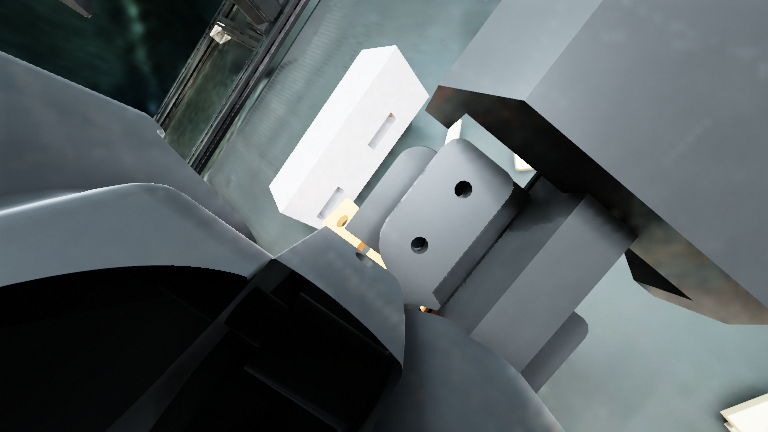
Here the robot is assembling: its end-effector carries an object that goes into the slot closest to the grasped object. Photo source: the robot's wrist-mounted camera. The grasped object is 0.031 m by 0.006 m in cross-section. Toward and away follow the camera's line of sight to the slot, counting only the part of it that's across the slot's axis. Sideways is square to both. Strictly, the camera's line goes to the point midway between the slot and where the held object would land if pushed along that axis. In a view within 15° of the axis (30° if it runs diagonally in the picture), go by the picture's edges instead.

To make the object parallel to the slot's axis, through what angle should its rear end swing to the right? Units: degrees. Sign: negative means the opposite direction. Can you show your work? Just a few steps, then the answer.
Leading end at (336, 211)
50 mm back along its center line: (363, 245)
If it were straight, that would be at (364, 245)
The difference has a component of 0.7 px to the left
At about 1.51 px/mm, that's 0.7 / 1.51 = 0.5 mm
Its rear end leans asin(0.5 / 50) = 1° that way, so its leading end points to the right
=> 1
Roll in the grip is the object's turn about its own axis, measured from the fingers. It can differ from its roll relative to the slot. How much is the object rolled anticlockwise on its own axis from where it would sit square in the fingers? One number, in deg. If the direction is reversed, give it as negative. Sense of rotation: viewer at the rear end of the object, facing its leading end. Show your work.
Across its leading end, its midline runs from (324, 224) to (349, 199)
Square in the fingers, that would run from (326, 225) to (347, 197)
So it's rolled about 9° clockwise
=> -9
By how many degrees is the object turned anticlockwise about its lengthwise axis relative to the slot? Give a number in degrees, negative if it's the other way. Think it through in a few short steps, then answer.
Across its leading end, its midline runs from (324, 224) to (349, 199)
Matched to the slot, that would run from (326, 225) to (347, 197)
So it's rolled about 10° clockwise
=> -10
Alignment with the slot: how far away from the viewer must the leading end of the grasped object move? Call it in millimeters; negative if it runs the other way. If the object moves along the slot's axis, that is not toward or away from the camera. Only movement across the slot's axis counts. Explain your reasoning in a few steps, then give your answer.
Leading end at (336, 211), slot at (330, 203)
Gap along the axis ≈ 15.0 mm
Pushed straight in, it lands at (330, 204)
Its miss has a component of 0.3 px away from the viewer
Scale that way ≈ 0.99 px/mm
Offset = 0.3 / 0.99 = 0.3 mm
=> -0.3
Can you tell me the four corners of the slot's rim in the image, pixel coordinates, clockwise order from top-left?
(338, 186), (344, 190), (323, 220), (316, 217)
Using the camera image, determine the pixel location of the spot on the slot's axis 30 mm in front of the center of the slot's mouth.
(343, 219)
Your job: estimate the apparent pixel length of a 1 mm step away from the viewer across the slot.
1.0
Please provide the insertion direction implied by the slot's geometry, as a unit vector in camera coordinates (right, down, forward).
[-0.51, -0.46, 0.73]
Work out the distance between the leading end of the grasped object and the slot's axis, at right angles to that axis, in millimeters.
0.4 mm
